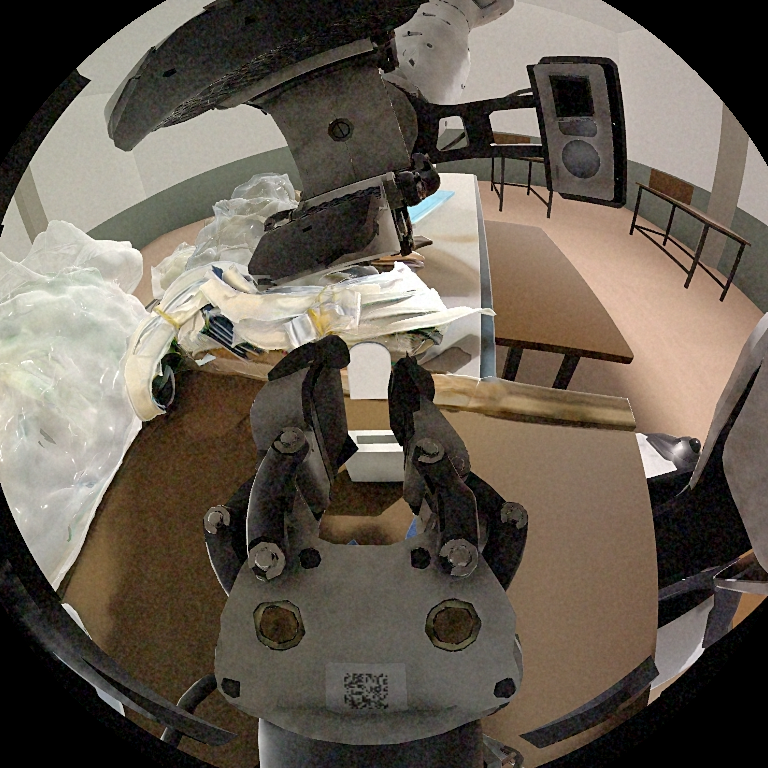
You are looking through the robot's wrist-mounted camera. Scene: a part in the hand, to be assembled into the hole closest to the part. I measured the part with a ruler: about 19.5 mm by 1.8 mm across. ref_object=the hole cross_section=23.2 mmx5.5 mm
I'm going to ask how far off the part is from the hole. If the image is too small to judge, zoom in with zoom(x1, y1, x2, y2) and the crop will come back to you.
zoom(290, 320, 450, 480)
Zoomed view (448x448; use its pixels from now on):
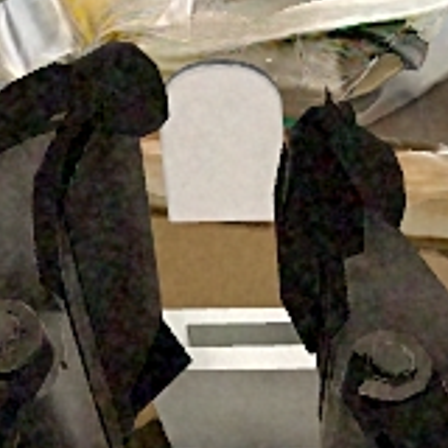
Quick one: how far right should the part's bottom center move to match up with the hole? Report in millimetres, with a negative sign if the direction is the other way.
-1.0
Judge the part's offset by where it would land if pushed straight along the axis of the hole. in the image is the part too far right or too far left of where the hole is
too far right
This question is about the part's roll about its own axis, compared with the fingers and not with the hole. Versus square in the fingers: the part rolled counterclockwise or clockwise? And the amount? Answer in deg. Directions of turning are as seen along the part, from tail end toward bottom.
0 degrees
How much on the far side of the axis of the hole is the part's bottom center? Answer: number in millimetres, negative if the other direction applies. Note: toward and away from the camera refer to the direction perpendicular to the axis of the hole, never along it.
5.7
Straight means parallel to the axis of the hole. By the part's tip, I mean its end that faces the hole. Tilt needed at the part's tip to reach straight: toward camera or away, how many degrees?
Toward, 7°
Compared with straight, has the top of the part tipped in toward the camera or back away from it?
It has tipped 7 degrees in toward the camera.
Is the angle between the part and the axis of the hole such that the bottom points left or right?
left
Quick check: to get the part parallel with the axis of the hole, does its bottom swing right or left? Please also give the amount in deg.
right, 4 degrees
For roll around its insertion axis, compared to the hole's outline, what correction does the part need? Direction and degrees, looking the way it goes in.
Clockwise 4°
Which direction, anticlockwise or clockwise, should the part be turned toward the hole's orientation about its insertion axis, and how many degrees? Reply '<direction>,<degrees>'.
clockwise,4
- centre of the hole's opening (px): [243, 334]
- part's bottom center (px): [226, 217]
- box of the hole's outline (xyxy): [182, 321, 303, 347]
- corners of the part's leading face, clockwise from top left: [169, 214], [282, 212], [283, 220], [169, 222]
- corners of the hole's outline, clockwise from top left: [185, 323], [303, 321], [303, 345], [182, 347]
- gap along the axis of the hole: 27.9 mm
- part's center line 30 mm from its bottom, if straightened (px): [201, 84]
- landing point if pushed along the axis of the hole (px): [243, 309]
